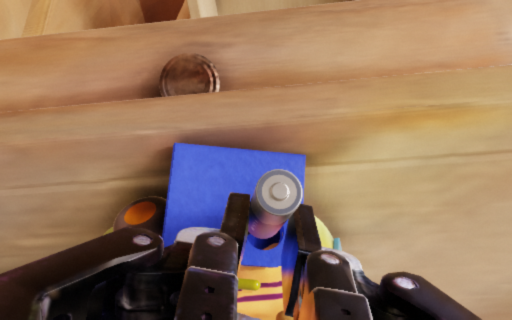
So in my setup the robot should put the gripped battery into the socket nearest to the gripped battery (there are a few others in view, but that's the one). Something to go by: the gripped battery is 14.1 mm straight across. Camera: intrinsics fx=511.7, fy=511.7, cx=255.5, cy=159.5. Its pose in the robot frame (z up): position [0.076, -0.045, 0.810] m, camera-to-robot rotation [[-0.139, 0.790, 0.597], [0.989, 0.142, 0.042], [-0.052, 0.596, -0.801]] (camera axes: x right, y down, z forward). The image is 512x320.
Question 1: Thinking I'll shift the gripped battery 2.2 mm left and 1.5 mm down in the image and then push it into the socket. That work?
No. That move goes the wrong way. Move the gripped battery 2.2 mm right and 1.5 mm down in the image. Then push it straight in.
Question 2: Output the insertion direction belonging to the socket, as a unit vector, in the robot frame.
[0.80, 0.00, -0.60]
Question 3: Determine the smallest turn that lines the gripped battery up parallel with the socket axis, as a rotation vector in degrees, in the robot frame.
[0, 0, 0]
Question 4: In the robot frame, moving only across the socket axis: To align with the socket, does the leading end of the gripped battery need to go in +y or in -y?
+y
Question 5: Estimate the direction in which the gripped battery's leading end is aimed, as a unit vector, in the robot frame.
[0.81, 0.00, -0.59]
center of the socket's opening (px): (264, 230)
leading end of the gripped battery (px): (262, 220)
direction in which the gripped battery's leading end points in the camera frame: [-0.08, 0.29, 0.95]
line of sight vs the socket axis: 10 deg
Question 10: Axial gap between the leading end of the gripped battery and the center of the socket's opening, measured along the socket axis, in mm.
Unclear when looking along the axis: probably 1 to 23 mm. A look from the side would settle it.
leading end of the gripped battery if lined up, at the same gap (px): (268, 224)
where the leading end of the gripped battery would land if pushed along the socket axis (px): (259, 226)
